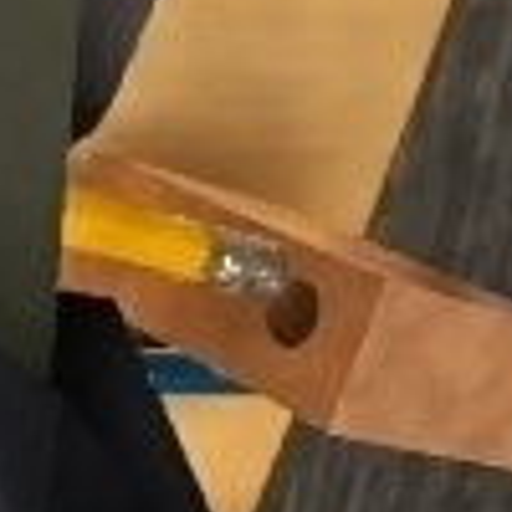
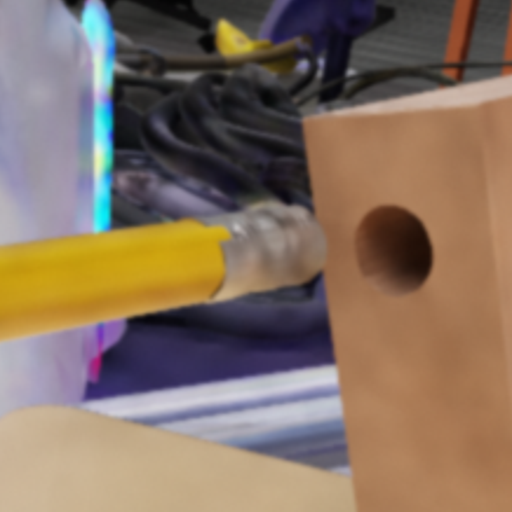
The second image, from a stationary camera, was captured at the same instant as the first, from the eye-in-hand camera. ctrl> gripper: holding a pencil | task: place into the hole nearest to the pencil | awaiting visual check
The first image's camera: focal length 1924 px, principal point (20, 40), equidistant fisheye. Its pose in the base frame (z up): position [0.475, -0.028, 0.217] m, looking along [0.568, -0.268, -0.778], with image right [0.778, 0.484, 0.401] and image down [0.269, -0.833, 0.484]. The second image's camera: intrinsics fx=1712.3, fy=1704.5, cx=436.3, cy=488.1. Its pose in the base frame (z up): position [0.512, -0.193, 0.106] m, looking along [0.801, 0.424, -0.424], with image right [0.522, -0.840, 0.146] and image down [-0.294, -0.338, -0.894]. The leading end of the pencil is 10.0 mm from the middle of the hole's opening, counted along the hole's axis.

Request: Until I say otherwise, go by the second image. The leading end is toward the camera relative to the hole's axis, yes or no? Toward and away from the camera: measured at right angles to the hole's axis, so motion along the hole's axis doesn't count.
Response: No
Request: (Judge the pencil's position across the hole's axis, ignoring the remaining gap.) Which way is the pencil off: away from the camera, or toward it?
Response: away
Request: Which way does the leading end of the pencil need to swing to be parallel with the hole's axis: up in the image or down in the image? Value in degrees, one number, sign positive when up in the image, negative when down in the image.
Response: 4
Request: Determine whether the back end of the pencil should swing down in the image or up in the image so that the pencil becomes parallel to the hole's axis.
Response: Down
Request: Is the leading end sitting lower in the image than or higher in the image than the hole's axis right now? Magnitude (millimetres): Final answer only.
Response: Higher, 4 mm
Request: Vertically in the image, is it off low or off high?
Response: High
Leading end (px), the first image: (265, 271)
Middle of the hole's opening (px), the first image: (293, 312)
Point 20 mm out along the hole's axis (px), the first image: (184, 284)
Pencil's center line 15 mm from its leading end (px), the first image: (186, 250)
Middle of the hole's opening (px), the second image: (392, 251)
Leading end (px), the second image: (294, 245)
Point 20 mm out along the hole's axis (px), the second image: (274, 290)
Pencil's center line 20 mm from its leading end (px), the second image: (157, 268)
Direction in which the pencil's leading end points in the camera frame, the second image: [0.54, -0.22, 0.82]
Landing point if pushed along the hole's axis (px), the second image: (351, 227)
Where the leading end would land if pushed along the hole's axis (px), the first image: (317, 286)
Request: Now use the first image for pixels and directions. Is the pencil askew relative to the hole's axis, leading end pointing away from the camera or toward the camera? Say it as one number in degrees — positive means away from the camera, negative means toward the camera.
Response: 4
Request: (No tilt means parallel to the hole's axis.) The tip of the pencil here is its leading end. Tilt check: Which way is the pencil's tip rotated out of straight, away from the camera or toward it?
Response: The tip is rotated 4° away from the camera.
